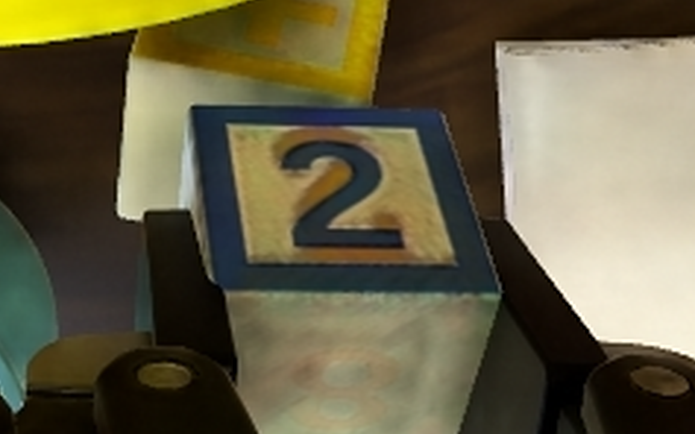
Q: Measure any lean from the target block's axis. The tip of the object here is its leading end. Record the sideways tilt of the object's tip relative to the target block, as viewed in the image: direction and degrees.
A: Left, 13.8°
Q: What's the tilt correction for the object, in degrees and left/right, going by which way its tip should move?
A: 13.8° right
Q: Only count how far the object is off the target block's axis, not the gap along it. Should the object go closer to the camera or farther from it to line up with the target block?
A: Farther
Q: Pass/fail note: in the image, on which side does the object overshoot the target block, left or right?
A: Right
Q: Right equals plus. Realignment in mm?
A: -9 mm
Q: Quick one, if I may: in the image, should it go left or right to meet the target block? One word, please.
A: left
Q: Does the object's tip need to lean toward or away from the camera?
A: It needs to lean toward the camera.
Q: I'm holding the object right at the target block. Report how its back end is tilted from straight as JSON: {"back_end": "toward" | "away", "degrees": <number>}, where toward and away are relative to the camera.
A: {"back_end": "toward", "degrees": 6.1}
